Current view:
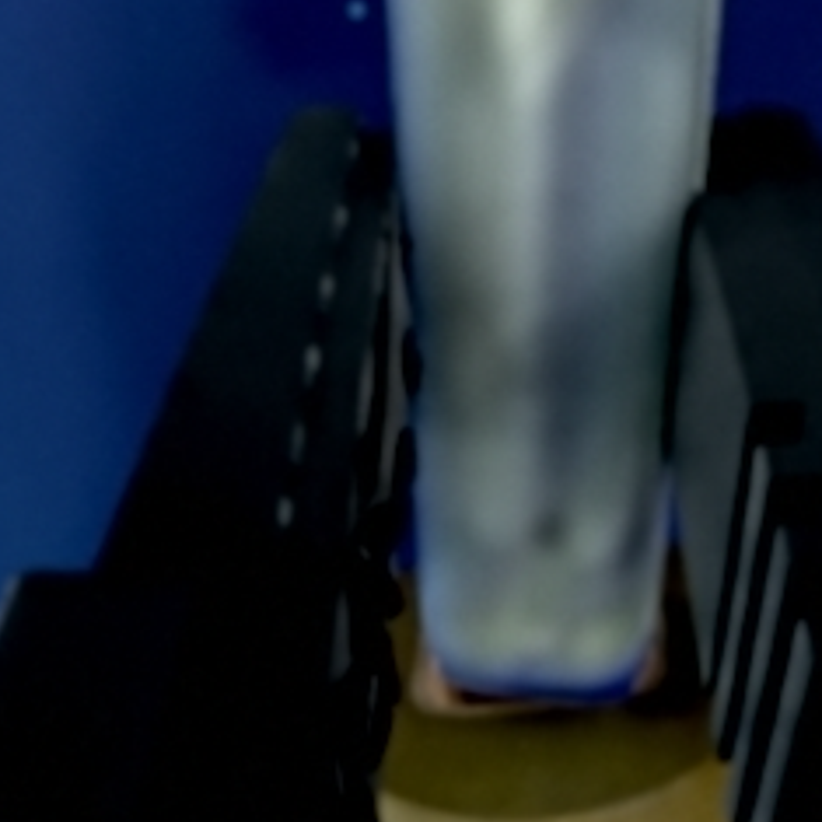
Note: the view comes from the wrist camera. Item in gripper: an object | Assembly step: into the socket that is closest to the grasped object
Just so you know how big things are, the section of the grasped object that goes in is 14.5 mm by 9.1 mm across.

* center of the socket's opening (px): (540, 654)
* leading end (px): (541, 660)
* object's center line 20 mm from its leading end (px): (544, 438)
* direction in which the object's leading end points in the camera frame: [-0.01, 0.80, 0.59]
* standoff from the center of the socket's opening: 1 mm
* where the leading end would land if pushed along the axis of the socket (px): (544, 676)
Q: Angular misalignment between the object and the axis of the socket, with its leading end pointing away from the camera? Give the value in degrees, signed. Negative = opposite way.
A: 12.6
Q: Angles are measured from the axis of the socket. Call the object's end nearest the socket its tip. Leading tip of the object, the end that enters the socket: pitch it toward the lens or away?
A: Toward the lens
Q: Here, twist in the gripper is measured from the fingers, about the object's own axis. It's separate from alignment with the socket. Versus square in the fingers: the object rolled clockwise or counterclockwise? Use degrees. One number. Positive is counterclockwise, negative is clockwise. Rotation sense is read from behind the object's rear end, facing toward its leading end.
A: -9.2
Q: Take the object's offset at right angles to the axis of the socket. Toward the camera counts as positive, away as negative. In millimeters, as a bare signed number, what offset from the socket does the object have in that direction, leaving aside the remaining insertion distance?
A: 3
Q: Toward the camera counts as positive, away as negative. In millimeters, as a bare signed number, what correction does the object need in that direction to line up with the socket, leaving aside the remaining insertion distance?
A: -3
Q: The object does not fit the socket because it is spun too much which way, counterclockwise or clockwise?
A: clockwise
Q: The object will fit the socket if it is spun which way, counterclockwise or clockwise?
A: counterclockwise
